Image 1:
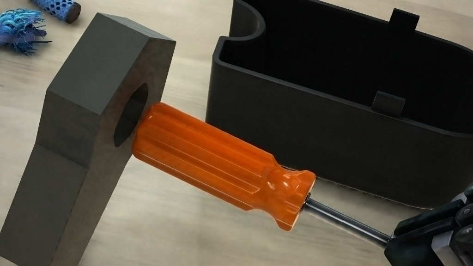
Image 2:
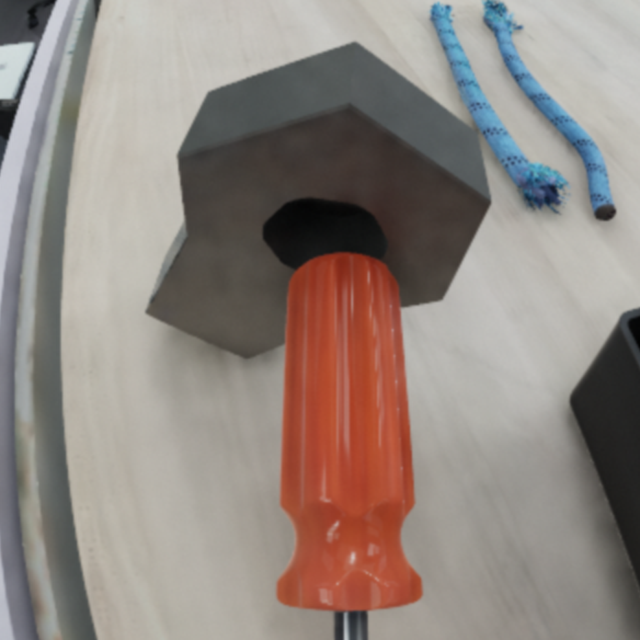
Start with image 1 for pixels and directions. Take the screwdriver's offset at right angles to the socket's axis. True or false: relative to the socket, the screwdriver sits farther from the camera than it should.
True
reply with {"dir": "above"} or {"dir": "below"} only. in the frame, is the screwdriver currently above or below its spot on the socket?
{"dir": "below"}
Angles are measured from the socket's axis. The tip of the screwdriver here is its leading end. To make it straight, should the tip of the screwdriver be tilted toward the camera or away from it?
The tip should be tilted 6° away from the camera.
